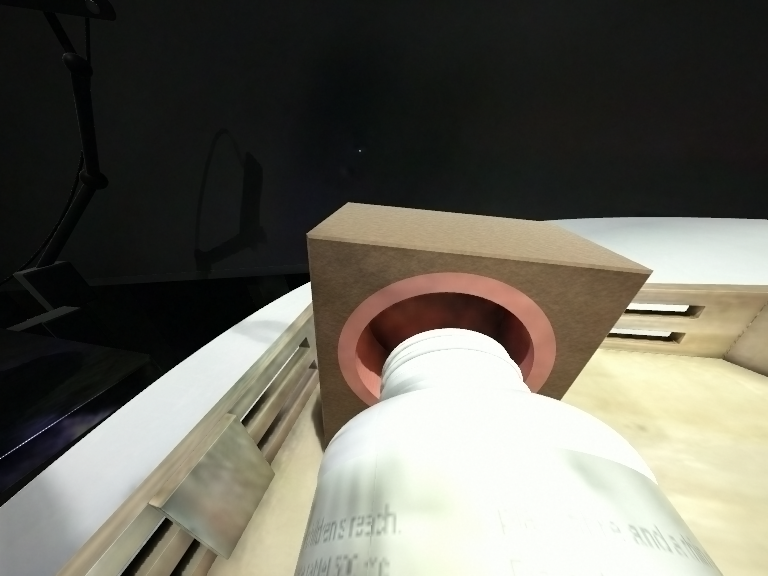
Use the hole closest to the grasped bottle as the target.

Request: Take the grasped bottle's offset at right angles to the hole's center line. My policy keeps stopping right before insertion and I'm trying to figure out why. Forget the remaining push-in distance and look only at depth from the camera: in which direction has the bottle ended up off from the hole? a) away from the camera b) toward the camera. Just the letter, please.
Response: b
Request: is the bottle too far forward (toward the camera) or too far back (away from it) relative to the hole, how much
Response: too far forward, 6.4 mm
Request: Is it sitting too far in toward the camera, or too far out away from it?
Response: Too far in toward the camera
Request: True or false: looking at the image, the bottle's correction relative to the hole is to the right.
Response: False
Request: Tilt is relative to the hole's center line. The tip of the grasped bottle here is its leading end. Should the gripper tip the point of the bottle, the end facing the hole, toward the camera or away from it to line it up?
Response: Away from it
